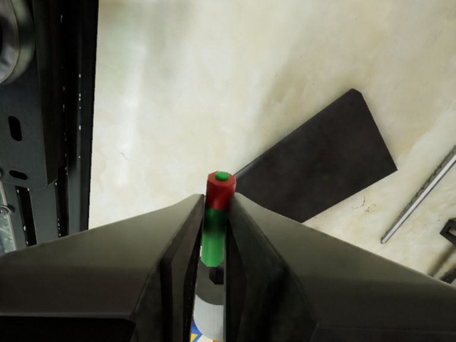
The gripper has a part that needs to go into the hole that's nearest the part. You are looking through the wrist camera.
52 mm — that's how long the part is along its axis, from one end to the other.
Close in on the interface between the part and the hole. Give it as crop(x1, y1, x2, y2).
crop(130, 160, 290, 320)
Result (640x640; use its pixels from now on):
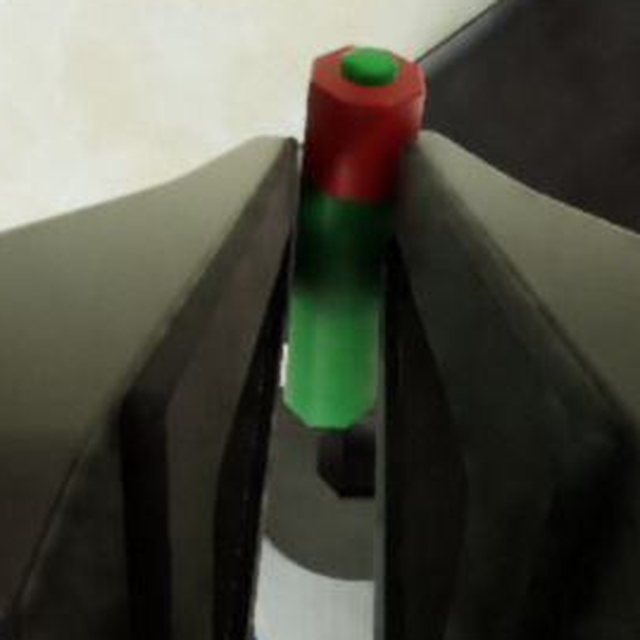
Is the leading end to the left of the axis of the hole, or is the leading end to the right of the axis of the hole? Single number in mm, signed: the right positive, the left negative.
-5
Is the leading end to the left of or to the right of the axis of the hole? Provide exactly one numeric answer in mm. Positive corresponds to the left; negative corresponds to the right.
5
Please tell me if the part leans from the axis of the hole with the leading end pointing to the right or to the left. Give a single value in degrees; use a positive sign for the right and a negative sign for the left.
-5
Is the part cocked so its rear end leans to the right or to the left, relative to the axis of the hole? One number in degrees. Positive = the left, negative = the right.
-5
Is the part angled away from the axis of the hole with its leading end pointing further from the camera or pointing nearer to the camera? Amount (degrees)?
1 degree nearer
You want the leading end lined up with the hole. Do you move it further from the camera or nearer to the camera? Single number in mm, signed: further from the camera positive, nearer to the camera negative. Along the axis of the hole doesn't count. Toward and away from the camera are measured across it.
3
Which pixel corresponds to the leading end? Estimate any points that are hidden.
[329, 389]
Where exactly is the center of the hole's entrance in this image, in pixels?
[359, 455]
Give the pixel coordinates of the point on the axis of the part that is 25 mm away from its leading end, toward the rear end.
[345, 251]
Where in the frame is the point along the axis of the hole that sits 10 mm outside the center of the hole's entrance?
[361, 413]
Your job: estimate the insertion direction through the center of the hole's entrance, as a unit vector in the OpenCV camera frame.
[-0.04, 0.87, 0.50]
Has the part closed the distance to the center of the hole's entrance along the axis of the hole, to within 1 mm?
No
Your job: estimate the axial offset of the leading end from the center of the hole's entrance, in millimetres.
20
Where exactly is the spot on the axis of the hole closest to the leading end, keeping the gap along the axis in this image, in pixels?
[362, 370]
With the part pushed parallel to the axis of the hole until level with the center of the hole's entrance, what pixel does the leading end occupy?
[329, 475]
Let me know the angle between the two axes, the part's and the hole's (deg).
5
